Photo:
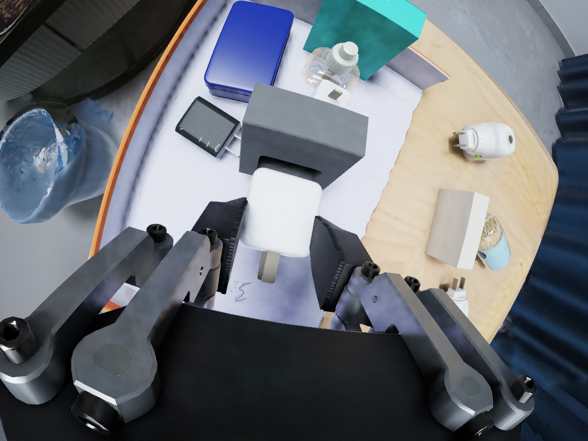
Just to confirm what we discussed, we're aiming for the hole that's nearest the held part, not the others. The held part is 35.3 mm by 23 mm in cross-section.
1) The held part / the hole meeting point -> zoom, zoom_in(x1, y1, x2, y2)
zoom_in(190, 110, 430, 350)
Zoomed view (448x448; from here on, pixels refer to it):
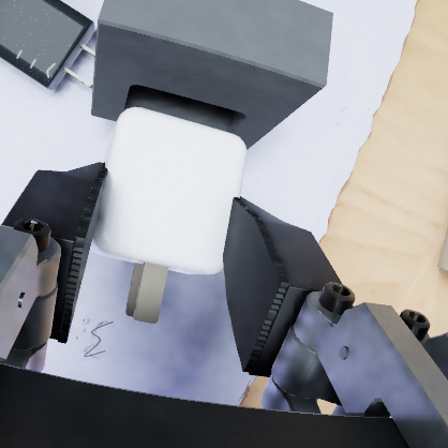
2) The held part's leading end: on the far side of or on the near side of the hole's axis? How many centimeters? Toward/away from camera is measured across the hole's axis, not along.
near side, 1.9 cm
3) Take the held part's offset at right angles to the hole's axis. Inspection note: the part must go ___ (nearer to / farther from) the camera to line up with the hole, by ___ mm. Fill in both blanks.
Farther from, 19 mm
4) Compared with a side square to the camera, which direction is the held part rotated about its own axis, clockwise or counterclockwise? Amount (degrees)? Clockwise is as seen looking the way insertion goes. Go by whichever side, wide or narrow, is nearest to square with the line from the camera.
clockwise, 12°
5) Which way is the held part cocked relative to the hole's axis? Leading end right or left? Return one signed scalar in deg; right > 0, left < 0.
-1
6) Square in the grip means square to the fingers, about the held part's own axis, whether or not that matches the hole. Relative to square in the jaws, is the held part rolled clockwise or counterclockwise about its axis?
clockwise
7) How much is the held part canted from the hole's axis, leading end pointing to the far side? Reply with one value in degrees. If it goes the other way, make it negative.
-1
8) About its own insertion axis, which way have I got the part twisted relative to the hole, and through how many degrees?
Clockwise, through 5 degrees.
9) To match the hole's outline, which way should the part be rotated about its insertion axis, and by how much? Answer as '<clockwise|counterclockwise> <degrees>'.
counterclockwise 5
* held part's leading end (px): [178, 128]
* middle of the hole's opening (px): [182, 112]
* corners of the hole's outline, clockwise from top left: [130, 82], [249, 114], [226, 137], [123, 110]
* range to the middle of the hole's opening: 15.8 cm
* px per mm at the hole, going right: 3.1
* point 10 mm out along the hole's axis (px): [176, 141]
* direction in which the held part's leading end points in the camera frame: [0.19, -0.97, 0.18]
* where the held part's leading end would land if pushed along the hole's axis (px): [187, 88]
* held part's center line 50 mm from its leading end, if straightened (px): [140, 310]
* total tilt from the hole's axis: 1°
